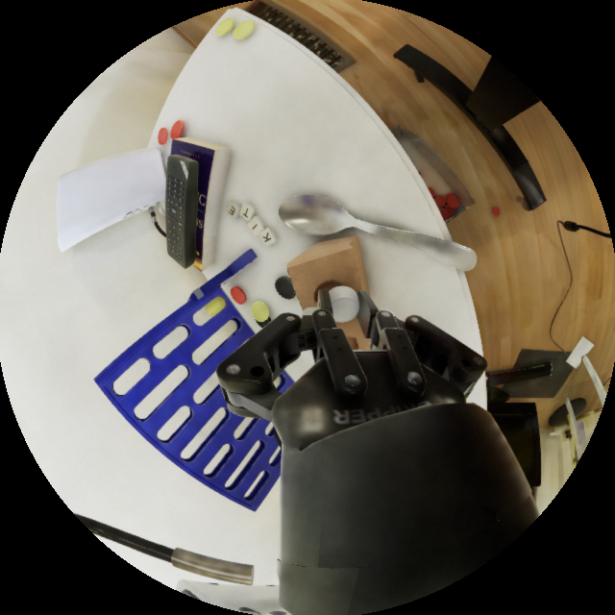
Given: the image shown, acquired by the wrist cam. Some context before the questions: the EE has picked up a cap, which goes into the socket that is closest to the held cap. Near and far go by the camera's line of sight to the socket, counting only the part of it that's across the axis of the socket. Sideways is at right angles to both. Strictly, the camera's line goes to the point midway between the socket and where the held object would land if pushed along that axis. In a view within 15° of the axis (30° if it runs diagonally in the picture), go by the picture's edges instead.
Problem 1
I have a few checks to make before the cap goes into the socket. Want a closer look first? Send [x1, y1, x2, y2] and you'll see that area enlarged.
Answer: [300, 250, 400, 350]
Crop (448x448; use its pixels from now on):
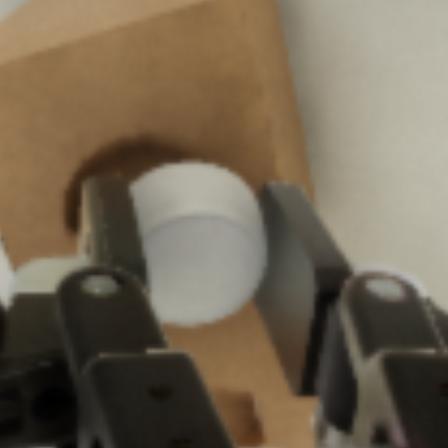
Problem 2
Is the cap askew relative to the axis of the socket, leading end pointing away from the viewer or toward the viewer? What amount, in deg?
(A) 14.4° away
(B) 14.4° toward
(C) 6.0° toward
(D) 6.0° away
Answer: C
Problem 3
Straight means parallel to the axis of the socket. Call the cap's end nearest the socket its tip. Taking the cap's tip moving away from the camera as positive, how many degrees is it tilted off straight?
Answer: -6.0°
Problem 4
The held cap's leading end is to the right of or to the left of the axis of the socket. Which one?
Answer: right
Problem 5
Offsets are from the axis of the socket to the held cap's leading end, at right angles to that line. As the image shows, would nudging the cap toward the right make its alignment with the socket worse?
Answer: Yes
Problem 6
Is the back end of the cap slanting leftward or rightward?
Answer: It slants leftward.
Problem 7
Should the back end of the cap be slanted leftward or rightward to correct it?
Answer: It should be slanted rightward.
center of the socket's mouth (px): [141, 207]
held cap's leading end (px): [184, 227]
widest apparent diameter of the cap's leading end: 153 px
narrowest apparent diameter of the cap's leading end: 124 px
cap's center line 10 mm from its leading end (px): [192, 261]
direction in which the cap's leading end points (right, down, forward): [-0.01, -0.60, 0.80]
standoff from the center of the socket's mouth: 12 mm
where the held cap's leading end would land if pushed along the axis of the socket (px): [172, 200]
